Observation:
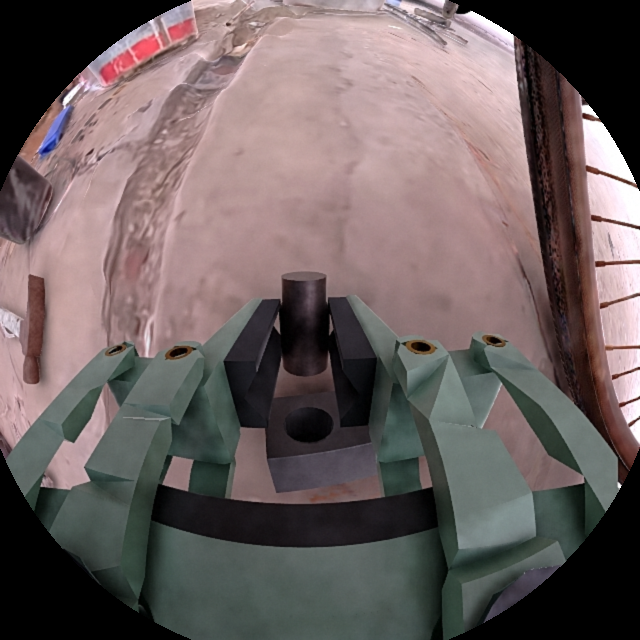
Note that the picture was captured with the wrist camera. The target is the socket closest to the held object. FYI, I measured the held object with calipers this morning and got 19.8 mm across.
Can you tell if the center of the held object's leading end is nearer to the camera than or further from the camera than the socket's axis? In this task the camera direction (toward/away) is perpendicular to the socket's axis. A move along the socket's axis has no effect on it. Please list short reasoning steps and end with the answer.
Leading end at [305, 363], socket at [308, 423]
Gap along the axis ≈ 27.5 mm
Pushed straight in, it lands at [307, 409]
Its miss has a component of 13.9 px further from the camera
Scale that way ≈ 1.43 px/mm
Offset = 13.9 / 1.43 = 9.7 mm
Answer: Further
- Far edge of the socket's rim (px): [307, 407]
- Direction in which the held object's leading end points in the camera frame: [-0.01, 0.92, 0.38]
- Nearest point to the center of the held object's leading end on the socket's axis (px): [306, 375]
